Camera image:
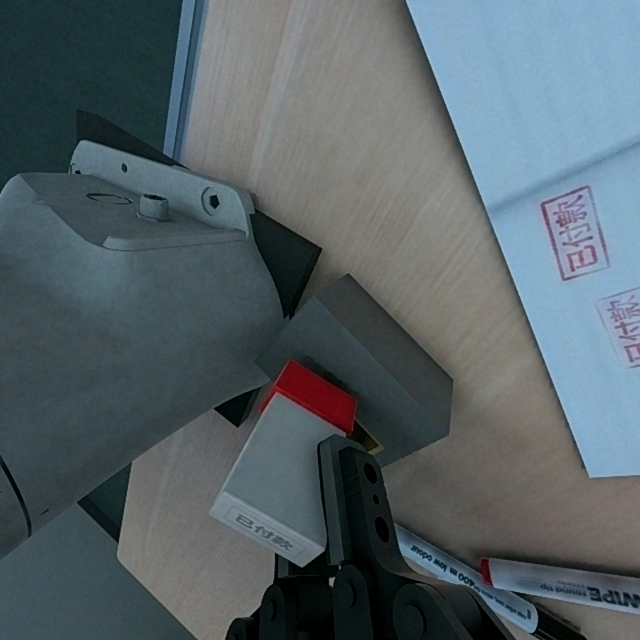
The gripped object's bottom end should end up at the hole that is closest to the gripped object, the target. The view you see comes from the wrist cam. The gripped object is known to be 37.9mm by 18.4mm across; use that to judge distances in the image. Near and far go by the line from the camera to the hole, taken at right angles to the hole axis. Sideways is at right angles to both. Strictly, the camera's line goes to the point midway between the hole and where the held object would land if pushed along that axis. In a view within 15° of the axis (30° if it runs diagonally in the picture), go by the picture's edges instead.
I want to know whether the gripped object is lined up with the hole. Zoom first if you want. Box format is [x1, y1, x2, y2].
[110, 230, 460, 580]
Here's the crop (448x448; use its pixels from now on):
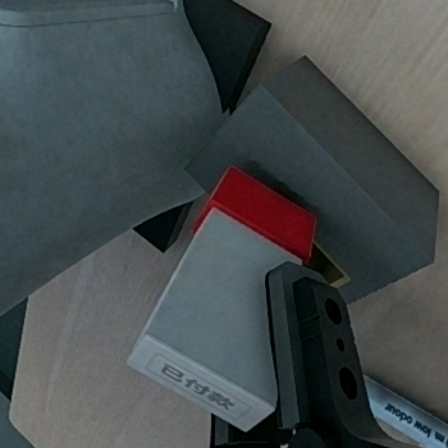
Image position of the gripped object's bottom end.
(262, 206)
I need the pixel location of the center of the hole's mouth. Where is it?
(296, 250)
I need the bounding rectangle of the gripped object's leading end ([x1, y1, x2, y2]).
[210, 164, 317, 245]
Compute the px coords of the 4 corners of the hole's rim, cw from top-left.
(251, 227), (278, 205), (345, 276), (313, 293)
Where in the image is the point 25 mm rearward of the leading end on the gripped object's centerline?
(245, 254)
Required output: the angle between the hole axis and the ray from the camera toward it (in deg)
45
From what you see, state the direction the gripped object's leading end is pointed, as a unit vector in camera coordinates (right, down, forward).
[0.21, -0.43, 0.88]
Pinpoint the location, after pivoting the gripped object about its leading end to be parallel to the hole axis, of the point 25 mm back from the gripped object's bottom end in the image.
(229, 247)
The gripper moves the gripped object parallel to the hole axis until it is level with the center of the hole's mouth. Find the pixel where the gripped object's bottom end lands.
(273, 192)
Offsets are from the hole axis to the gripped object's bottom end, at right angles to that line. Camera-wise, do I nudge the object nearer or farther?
farther
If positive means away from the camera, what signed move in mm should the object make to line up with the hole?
+18.6 mm
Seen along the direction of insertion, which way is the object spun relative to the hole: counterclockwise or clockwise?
It's spun counterclockwise.
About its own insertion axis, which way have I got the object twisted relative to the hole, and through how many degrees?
Counterclockwise, through 9 degrees.
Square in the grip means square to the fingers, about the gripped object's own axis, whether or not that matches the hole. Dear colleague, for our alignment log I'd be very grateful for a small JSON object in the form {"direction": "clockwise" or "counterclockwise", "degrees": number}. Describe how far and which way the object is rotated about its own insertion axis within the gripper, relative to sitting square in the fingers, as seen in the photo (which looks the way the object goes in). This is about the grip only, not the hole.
{"direction": "counterclockwise", "degrees": 16}
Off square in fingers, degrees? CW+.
-16°
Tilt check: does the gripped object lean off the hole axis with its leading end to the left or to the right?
left
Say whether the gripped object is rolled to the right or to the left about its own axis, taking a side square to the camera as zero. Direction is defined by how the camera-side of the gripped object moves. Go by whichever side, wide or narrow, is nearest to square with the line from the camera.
right
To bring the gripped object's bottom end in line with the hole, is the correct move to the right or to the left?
right
